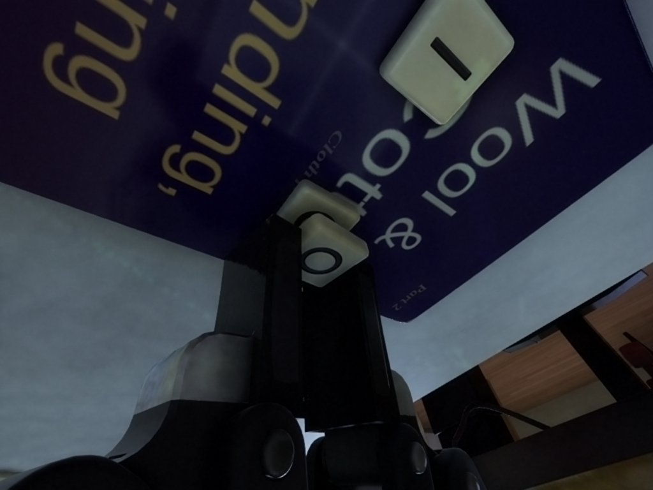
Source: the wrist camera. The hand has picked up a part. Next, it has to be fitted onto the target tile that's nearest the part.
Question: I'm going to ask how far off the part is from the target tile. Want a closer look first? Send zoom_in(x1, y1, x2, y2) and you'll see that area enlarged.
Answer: zoom_in(240, 140, 410, 310)
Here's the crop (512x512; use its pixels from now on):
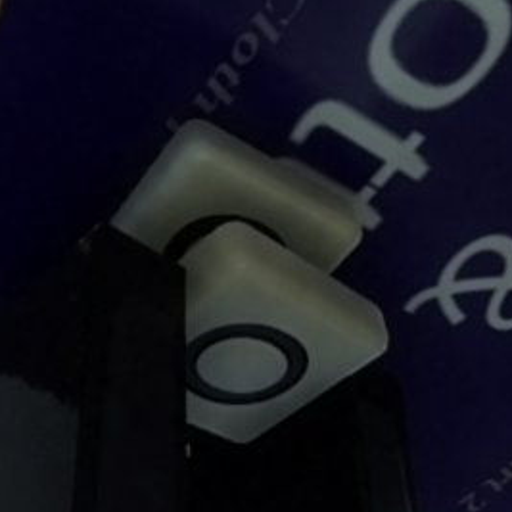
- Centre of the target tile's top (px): [224, 266]
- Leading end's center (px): [236, 326]
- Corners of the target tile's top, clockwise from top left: [195, 136], [374, 235], [248, 368], [74, 296]
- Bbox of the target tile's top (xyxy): [74, 136, 374, 368]
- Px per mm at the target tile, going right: 11.1
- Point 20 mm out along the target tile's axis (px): [254, 438]
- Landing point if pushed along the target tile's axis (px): [229, 287]
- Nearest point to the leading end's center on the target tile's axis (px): [231, 304]
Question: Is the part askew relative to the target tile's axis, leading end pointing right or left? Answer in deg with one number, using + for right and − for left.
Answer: 1
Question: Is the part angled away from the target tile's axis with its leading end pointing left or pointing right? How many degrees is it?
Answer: Right, 1 degree
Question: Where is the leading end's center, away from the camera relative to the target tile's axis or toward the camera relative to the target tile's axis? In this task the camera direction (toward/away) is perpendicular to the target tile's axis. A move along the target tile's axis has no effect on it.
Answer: Away
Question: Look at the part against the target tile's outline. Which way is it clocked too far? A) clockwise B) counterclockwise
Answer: A
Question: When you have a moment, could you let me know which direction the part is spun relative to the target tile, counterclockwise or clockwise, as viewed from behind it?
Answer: Clockwise
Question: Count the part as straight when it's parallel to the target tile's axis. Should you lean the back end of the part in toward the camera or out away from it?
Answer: toward
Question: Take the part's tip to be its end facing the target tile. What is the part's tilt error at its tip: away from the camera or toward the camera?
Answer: The tip is off by 6° toward the camera.
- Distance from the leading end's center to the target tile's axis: 2.7 mm
